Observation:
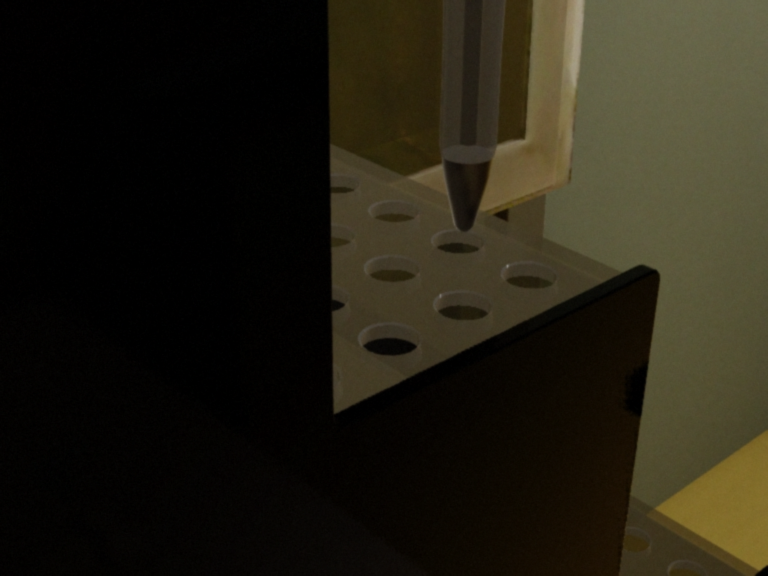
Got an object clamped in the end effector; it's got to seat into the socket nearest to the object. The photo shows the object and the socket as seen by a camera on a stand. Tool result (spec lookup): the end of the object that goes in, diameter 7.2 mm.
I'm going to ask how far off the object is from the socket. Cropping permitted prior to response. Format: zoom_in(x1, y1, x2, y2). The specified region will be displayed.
zoom_in(270, 40, 580, 350)
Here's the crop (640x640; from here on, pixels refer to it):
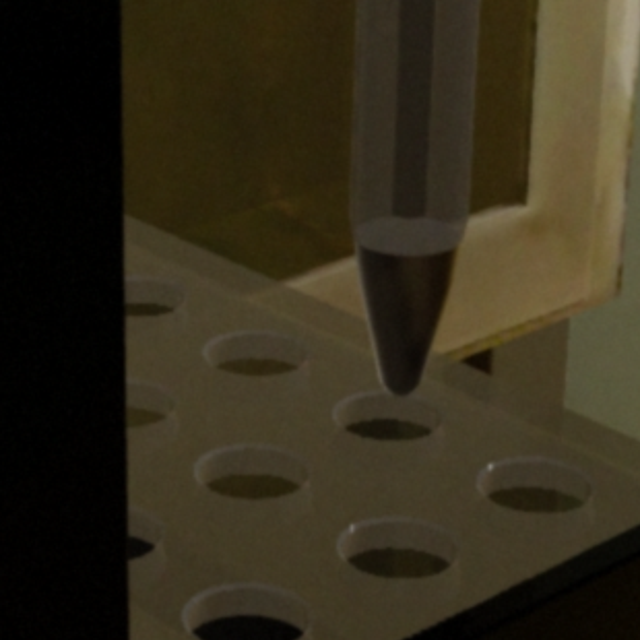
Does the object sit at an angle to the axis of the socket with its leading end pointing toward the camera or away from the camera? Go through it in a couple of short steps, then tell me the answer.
If it were straight, the object would be seen about 64° from end-on
It's seen about 65° from end-on
Its upper end leans 65 - 64 = 1° away from the camera, so its leading end points toward the camera
Final answer: Toward
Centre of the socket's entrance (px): (399, 547)
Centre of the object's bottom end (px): (400, 390)
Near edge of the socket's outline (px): (398, 577)
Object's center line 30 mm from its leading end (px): (414, 70)
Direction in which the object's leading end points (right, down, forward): [-0.01, 0.89, 0.46]
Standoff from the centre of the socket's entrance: 16.2 mm
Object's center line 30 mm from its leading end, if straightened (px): (410, 73)
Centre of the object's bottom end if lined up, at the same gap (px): (404, 393)
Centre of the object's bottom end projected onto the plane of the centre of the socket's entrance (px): (395, 545)
